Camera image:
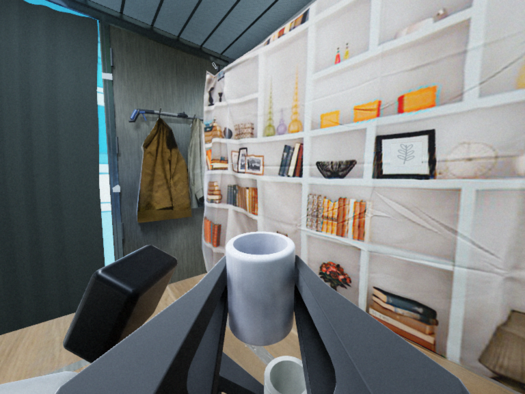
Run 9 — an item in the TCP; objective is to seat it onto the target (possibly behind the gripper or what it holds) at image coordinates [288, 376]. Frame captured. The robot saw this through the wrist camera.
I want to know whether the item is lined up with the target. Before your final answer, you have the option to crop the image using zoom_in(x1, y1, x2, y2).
zoom_in(150, 114, 430, 394)
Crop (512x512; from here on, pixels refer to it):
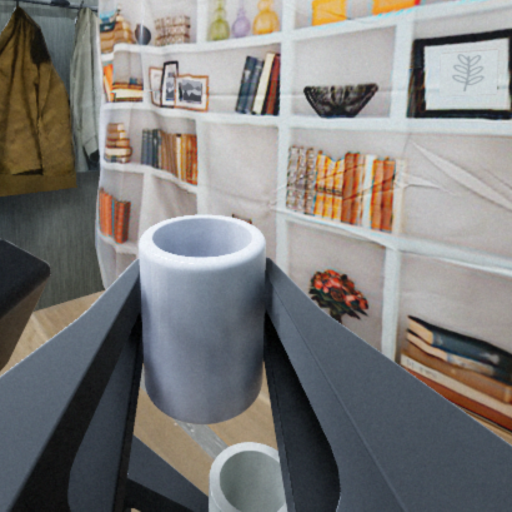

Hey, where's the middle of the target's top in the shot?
(254, 479)

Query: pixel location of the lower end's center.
(203, 375)

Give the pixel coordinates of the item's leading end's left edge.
(145, 373)

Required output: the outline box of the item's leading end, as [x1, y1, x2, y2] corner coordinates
[144, 337, 262, 427]

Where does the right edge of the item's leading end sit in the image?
(262, 377)

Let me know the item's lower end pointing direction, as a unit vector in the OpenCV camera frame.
[0.01, 0.98, 0.18]

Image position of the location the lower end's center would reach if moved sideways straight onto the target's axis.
(254, 380)

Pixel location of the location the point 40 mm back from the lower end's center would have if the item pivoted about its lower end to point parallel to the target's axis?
(202, 237)

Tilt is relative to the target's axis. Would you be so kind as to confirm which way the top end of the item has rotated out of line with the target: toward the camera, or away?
Toward

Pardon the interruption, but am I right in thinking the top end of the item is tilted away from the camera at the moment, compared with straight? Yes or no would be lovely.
No

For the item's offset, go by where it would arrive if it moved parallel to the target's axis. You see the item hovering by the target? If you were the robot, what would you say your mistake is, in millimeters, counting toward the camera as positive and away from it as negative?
-1.3 mm

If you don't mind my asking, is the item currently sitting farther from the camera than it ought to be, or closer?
farther
